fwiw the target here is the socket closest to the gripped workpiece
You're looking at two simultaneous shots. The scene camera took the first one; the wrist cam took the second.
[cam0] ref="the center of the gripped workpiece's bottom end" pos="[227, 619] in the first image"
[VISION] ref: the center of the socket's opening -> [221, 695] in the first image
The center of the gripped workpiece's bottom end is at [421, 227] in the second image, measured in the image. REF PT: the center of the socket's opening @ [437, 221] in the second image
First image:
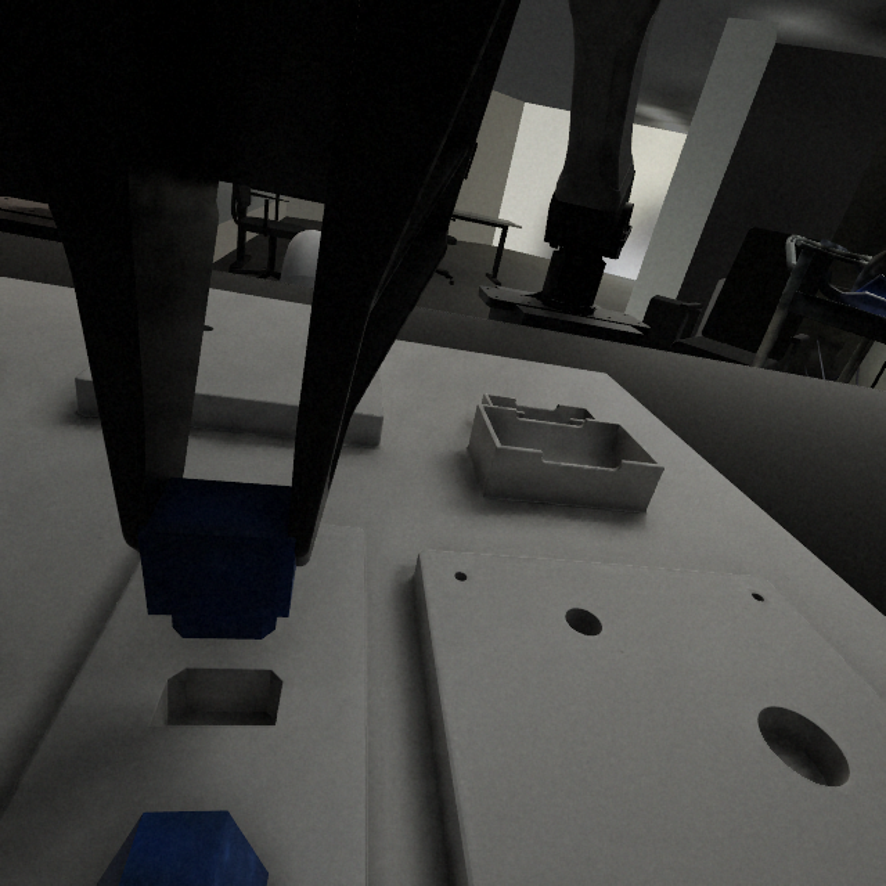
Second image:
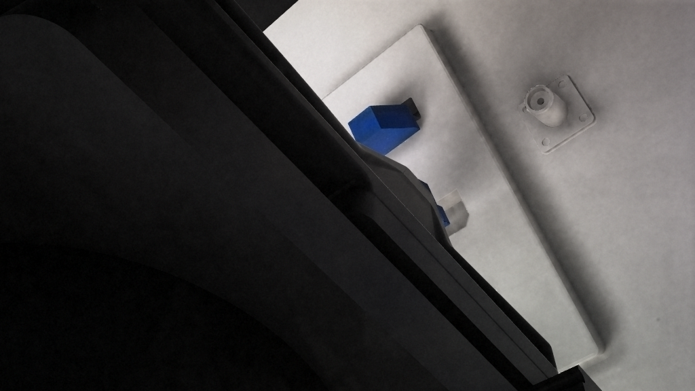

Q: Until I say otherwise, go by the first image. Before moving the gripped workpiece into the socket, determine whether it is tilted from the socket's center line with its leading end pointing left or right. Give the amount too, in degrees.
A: Right, 1.3°

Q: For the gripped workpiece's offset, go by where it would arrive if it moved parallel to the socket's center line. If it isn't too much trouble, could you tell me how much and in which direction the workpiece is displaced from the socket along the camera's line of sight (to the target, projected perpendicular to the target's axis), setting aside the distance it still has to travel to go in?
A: 3.8 mm away from the camera

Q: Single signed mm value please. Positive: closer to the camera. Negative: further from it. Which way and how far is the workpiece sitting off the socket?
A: -3.8

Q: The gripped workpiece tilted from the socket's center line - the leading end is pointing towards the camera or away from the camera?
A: Away

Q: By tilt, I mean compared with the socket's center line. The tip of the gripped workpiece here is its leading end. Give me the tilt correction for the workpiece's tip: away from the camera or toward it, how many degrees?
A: Toward the camera, 6.4°

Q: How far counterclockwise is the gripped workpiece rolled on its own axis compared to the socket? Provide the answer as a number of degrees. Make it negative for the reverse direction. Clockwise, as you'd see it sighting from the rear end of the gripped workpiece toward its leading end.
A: +0.7

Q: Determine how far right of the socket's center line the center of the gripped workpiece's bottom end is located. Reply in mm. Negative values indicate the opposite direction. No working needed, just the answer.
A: +0.4

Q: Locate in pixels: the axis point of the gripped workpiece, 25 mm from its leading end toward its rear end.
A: [226, 510]

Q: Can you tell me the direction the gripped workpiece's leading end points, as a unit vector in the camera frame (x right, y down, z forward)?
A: [-0.21, 0.82, 0.53]

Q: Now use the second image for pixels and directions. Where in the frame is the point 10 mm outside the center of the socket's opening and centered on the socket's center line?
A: [422, 218]

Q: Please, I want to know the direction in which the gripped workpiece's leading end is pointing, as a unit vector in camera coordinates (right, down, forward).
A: [0.59, 0.24, 0.77]

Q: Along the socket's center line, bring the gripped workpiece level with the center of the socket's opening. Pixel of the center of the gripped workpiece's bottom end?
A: [443, 232]

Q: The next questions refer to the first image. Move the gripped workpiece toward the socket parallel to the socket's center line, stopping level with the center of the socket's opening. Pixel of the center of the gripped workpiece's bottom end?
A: [225, 677]
